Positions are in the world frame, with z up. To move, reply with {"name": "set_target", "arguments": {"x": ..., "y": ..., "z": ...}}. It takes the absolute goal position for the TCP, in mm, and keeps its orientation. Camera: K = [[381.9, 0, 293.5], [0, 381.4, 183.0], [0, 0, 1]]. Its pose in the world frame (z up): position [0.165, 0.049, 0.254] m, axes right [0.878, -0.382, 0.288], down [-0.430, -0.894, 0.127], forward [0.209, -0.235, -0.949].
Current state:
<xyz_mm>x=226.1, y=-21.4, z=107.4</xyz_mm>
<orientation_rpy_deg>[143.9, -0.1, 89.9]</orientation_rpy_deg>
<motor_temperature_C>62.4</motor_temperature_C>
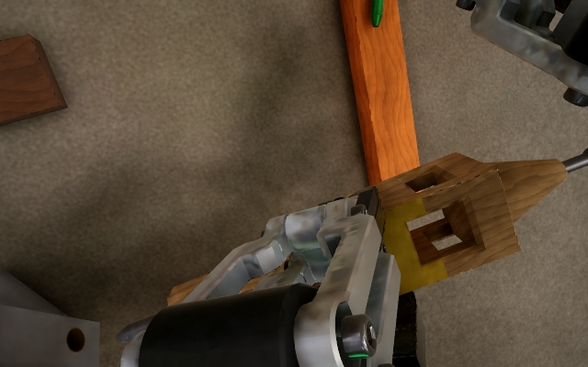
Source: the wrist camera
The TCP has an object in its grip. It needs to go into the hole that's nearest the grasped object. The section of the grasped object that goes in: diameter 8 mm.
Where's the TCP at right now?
x=226.1, y=-21.4, z=107.4

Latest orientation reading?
[143.9, -0.1, 89.9]
